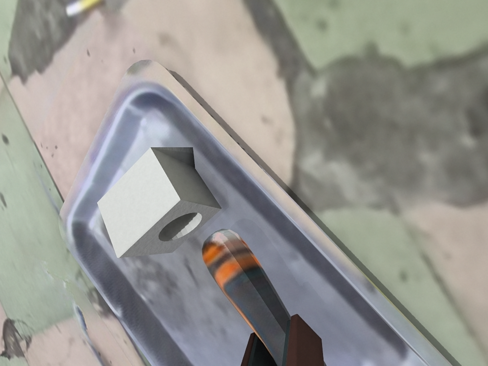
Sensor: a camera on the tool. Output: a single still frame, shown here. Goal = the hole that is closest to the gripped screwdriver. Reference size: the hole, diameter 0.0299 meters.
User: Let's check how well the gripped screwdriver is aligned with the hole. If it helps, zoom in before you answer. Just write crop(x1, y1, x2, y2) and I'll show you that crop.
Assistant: crop(70, 116, 320, 366)
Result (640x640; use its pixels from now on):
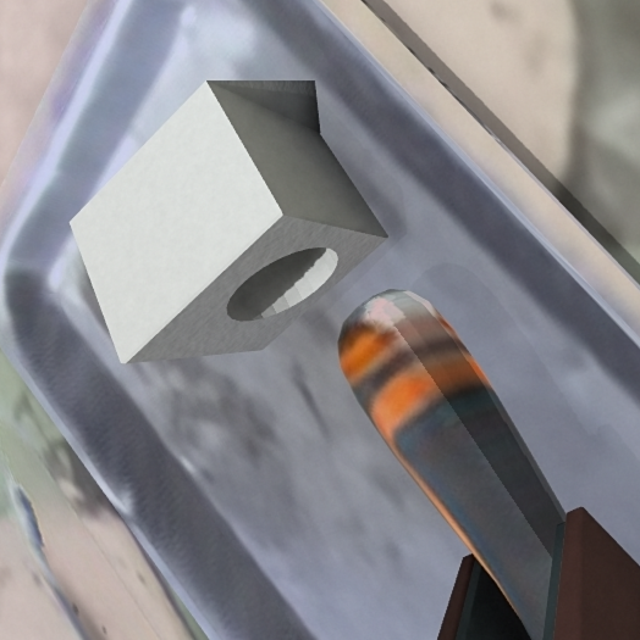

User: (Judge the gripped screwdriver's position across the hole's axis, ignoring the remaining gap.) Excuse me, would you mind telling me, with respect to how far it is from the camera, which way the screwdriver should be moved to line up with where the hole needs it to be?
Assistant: Farther from the camera

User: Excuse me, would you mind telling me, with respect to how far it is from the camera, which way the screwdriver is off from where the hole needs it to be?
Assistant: Too near the camera

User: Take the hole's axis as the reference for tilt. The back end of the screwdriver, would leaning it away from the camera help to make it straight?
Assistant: No

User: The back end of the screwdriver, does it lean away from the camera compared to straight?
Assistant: Yes

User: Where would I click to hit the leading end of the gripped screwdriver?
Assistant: (364, 302)

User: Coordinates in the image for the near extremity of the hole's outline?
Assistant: (269, 263)

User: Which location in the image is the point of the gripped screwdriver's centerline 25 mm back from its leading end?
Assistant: (423, 389)

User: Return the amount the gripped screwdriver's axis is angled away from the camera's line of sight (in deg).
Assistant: 85.6

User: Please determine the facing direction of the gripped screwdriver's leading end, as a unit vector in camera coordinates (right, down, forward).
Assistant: [-0.59, -0.79, 0.18]

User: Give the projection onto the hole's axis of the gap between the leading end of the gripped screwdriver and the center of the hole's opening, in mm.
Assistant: 16.4

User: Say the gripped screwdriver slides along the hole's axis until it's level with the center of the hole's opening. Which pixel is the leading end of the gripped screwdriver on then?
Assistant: (332, 250)

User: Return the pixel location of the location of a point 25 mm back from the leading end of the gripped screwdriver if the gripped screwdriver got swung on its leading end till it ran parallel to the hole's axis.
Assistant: (418, 392)
